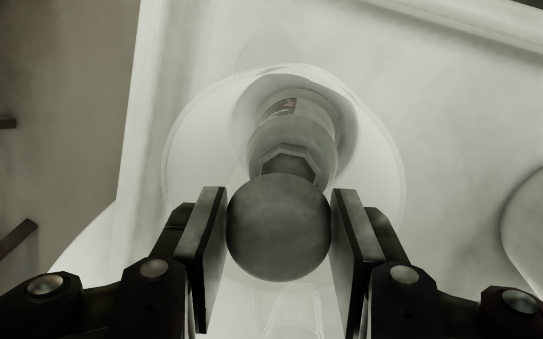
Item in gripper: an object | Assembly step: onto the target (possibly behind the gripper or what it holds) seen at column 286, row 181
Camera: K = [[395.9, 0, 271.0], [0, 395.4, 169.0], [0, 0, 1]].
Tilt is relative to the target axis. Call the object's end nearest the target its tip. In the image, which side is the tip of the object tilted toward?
Left

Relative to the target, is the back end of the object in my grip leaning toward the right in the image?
Yes
